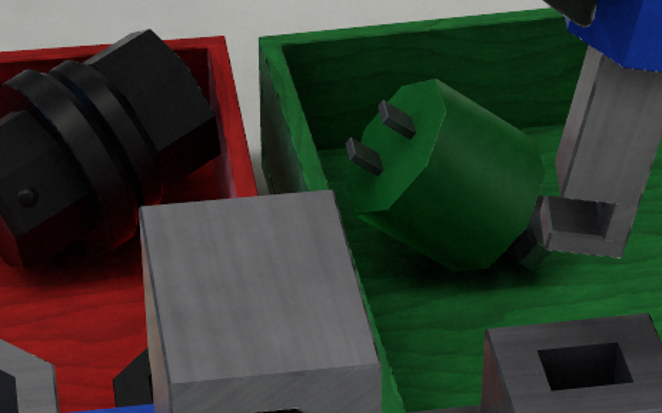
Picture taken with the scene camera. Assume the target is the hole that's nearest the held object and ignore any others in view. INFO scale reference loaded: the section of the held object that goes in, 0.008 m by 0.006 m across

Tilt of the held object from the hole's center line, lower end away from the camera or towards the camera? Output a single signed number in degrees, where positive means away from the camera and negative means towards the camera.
3

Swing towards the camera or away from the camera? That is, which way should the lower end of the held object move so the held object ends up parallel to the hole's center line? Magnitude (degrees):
towards, 3°

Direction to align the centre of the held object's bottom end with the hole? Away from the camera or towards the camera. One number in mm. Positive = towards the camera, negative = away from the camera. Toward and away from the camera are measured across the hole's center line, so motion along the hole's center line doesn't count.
3.0

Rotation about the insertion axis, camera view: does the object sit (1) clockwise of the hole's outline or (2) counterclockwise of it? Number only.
1

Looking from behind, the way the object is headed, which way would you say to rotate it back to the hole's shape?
Counterclockwise.

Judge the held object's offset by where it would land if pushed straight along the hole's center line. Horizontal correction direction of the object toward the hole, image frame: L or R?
R

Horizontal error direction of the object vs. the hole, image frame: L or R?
L

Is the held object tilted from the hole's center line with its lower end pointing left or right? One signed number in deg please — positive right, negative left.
-10

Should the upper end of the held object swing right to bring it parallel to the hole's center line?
no

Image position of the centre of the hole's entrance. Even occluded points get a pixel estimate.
(585, 366)

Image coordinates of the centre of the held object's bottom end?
(580, 236)

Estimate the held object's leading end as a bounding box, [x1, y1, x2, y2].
[538, 212, 622, 260]

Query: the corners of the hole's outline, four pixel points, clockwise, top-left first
(536, 350), (618, 342), (634, 382), (551, 391)

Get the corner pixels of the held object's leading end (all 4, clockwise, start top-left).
(538, 212), (615, 221), (622, 260), (544, 251)

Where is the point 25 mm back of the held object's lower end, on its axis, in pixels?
(642, 34)

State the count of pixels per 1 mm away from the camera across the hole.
6.1

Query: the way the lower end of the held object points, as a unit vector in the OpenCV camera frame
[-0.18, 0.70, 0.69]

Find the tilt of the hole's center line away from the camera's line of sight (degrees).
51°

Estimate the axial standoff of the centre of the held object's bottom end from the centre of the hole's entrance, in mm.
14.3 mm

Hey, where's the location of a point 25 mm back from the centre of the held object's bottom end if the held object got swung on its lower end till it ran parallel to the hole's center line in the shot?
(597, 20)

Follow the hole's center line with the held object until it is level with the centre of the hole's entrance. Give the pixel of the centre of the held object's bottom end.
(570, 347)

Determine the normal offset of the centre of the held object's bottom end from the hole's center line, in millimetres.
3.4 mm
